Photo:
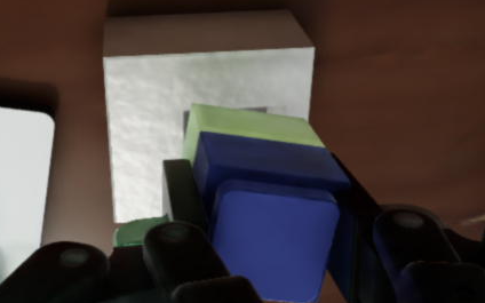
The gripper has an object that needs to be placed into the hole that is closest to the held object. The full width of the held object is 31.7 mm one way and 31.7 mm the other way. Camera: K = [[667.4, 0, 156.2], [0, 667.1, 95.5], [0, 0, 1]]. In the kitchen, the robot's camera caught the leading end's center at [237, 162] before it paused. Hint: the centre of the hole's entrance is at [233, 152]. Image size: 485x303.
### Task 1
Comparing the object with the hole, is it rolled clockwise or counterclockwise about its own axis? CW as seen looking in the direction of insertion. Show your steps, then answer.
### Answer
Across its leading end, its midline runs from [181, 155] to [292, 170]
Matched to the hole, that would run from [180, 165] to [293, 160]
So it's rolled about 11° clockwise
Answer: Clockwise
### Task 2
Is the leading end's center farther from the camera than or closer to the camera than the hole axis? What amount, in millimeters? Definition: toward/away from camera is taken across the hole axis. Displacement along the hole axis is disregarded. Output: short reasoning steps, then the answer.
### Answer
Leading end at [237, 162], hole at [233, 152]
Gap along the axis ≈ 27.2 mm
Pushed straight in, it lands at [222, 116]
Its miss has a component of 38.0 px closer to the camera
Scale that way ≈ 2.67 px/mm
Offset = 38.0 / 2.67 = 14.2 mm
Answer: Closer, 14.2 mm
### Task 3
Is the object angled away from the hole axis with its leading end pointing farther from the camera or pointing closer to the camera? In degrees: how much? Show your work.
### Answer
Leading end at [237, 162]
30 mm back along its center line: [258, 217]
If it were straight, that would be at [258, 231]
The difference has a component of 12.7 px closer to the camera
At about 3.33 px/mm, that's 12.7 / 3.33 = 3.8 mm
Its rear end leans asin(3.8 / 30) = 7° that way, so its leading end points farther from the camera
Answer: Farther, 7°
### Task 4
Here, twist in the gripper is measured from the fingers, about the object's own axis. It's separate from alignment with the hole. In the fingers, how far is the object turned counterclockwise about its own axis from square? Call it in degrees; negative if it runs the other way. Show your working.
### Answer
Across its leading end, its midline runs from [181, 155] to [292, 170]
Square in the fingers, that would run from [180, 164] to [293, 160]
So it's rolled about 10° clockwise
Answer: -10
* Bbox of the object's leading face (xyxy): [171, 102, 305, 219]
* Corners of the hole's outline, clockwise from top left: [183, 111], [286, 105], [280, 191], [184, 196]
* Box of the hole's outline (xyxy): [183, 105, 286, 196]
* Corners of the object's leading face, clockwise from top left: [191, 102], [305, 117], [279, 219], [171, 206]
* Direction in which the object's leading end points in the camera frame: [-0.05, -0.33, 0.94]
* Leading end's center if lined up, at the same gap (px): [248, 202]
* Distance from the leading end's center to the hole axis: 14.2 mm
